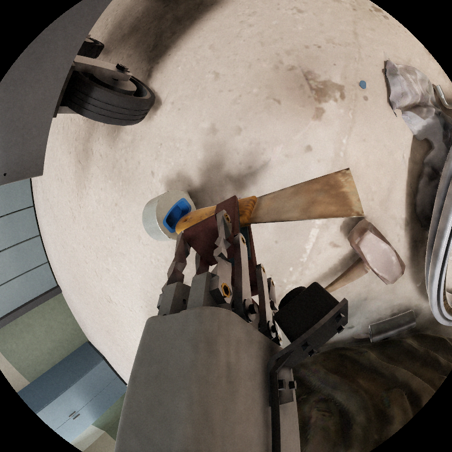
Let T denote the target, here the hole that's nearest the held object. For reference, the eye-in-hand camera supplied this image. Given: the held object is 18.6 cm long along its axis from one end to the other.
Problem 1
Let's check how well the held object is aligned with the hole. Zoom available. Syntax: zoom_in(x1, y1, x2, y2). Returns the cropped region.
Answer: zoom_in(110, 130, 270, 290)
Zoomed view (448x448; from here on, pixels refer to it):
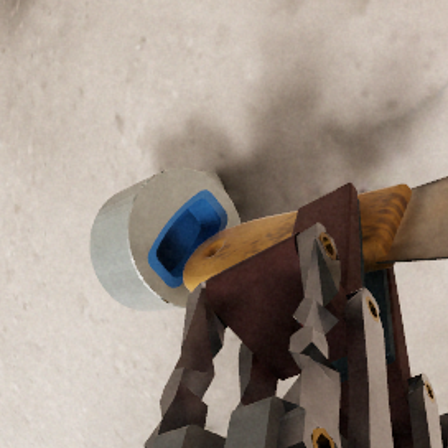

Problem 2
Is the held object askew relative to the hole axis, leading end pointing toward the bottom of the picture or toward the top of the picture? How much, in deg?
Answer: 2° down

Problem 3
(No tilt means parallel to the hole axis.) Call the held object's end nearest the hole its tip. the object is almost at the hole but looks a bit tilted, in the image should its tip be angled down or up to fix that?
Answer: its tip should be angled up.

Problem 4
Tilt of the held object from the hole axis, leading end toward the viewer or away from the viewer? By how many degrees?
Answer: 3° toward

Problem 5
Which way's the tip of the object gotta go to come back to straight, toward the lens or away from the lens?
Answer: Away

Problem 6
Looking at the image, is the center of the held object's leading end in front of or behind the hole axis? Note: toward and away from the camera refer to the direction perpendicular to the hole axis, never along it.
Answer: in front

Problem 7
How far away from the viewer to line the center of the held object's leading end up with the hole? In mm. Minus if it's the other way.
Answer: +2.9

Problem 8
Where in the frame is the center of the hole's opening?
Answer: x=190, y=236

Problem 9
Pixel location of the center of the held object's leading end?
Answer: x=200, y=269

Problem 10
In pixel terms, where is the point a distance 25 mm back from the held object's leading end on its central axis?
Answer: x=239, y=259

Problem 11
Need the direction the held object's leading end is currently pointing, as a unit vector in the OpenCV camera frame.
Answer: [-0.78, 0.15, 0.61]

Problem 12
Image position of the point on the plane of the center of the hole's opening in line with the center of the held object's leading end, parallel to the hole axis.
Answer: x=191, y=270
